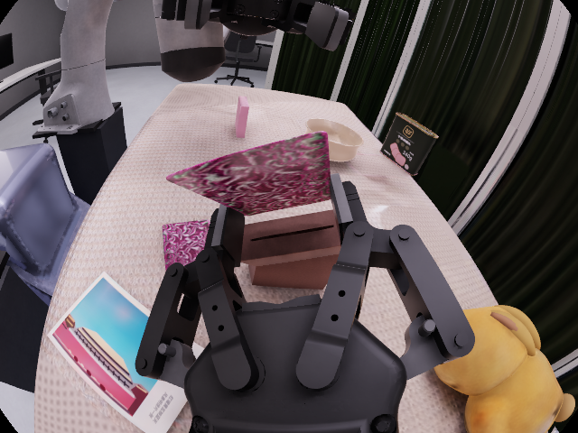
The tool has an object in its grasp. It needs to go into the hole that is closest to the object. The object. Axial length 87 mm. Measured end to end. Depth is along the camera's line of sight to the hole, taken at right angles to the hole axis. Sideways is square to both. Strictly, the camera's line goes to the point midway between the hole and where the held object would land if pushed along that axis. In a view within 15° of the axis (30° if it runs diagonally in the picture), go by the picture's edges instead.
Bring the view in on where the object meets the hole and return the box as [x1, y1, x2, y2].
[200, 50, 400, 250]
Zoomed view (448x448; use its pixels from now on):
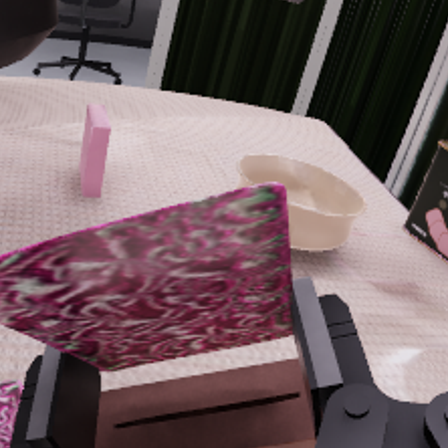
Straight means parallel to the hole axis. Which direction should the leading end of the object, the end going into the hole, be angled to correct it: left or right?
left
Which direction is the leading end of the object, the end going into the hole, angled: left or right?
right
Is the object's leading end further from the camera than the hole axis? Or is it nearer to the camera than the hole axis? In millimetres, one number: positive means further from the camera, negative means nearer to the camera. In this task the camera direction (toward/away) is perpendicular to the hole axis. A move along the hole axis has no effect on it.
13.4
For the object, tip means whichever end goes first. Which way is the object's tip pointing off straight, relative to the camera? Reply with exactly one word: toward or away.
away
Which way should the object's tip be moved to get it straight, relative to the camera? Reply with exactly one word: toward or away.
toward
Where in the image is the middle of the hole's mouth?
[205, 411]
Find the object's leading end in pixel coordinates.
[198, 354]
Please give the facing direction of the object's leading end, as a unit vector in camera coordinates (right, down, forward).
[0.18, 0.16, 0.97]
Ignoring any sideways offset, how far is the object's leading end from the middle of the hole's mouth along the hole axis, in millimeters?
Unclear when looking along the axis: about 2 to 19 mm. A side view would help.
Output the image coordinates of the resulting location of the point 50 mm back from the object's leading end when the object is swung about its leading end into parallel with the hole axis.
[164, 278]
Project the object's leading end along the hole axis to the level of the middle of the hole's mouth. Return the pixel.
[202, 365]
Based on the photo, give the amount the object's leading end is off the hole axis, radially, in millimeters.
14.6 mm
